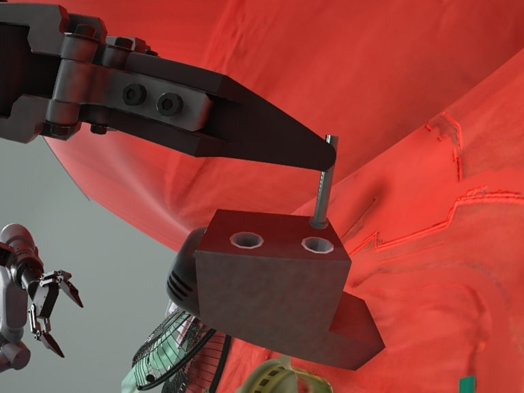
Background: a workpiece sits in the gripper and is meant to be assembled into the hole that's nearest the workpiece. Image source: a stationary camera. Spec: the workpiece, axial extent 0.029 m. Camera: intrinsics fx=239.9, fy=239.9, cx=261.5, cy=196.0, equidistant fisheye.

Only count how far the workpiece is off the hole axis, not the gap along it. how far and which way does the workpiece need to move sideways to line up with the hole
1 mm right
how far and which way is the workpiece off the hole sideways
1 mm left
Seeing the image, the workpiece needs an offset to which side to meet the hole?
The right
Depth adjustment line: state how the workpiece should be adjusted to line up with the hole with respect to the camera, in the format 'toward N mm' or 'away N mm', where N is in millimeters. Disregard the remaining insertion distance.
away 4 mm
